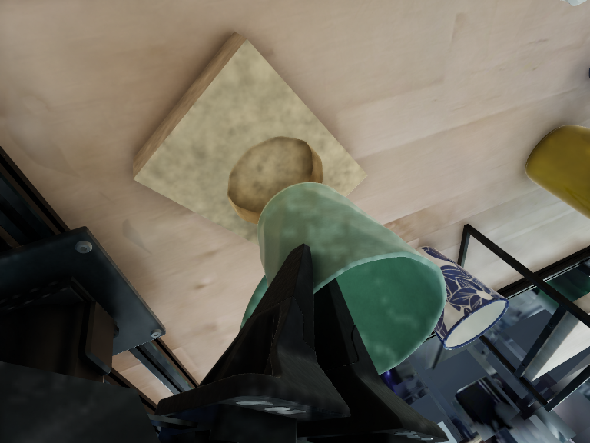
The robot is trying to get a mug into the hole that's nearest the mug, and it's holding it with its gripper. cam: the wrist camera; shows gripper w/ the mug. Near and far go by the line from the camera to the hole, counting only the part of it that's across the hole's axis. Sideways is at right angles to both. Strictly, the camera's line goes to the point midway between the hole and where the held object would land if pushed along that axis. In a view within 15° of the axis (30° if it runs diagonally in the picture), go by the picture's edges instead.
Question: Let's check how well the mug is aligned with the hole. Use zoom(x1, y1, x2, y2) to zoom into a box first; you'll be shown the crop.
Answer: zoom(150, 83, 510, 443)
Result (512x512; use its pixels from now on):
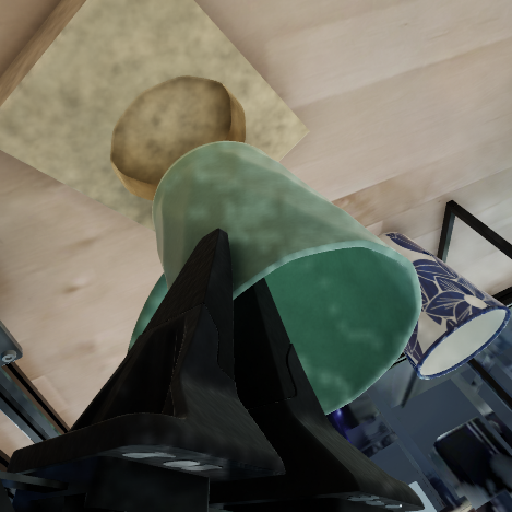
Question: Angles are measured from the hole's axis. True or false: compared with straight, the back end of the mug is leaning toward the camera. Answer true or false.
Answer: true
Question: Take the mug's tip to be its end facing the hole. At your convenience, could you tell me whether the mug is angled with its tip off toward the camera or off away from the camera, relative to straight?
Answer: Away
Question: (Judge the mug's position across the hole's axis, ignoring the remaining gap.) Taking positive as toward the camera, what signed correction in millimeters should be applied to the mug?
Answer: +28 mm
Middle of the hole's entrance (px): x=181, y=145
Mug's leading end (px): x=217, y=201
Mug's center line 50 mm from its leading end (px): x=253, y=258
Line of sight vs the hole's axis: 36°
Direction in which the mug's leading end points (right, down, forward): [-0.29, -0.48, 0.83]
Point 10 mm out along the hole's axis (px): x=188, y=155
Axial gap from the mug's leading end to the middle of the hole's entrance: 20 mm
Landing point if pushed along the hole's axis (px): x=203, y=180
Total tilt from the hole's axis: 10°
